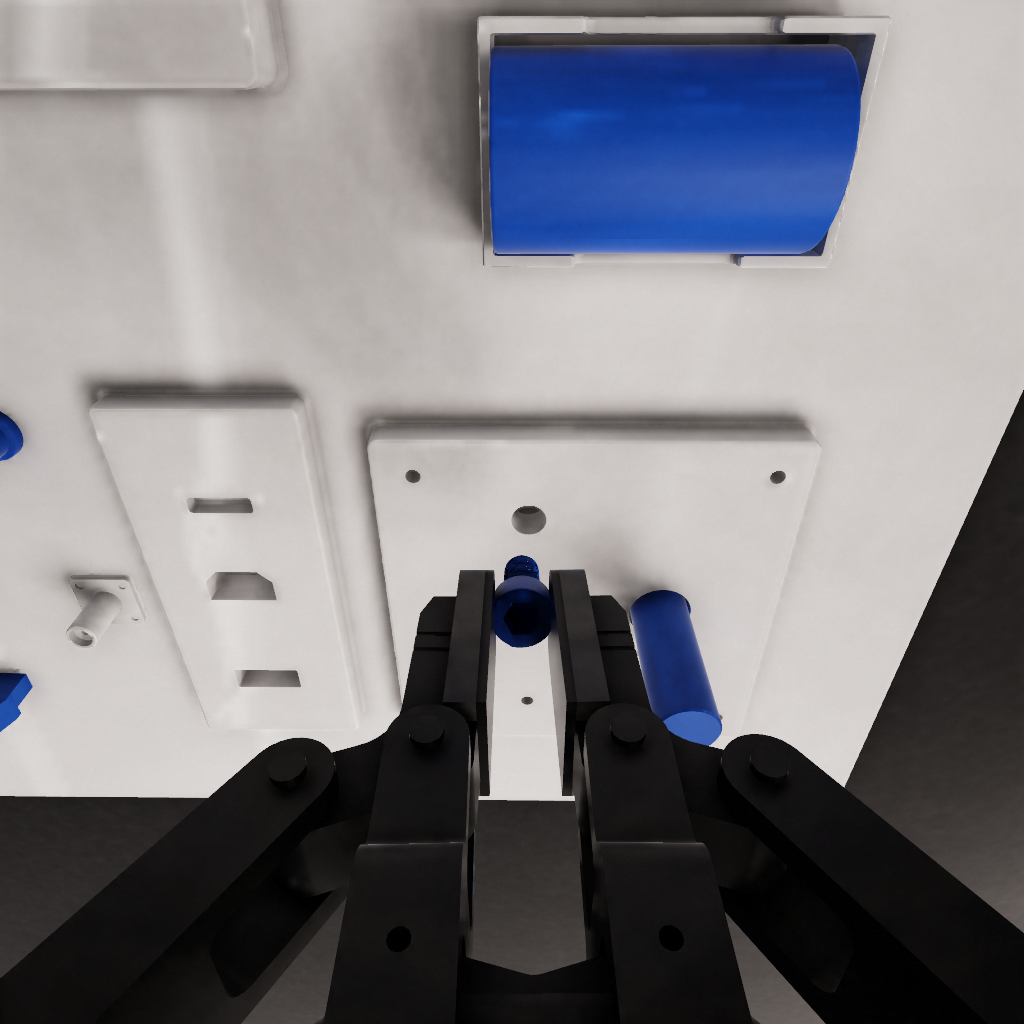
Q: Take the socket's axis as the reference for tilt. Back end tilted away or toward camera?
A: toward
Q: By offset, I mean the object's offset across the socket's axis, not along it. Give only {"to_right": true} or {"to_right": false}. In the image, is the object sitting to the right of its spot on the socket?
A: {"to_right": false}
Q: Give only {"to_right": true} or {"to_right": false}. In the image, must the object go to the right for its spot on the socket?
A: {"to_right": true}
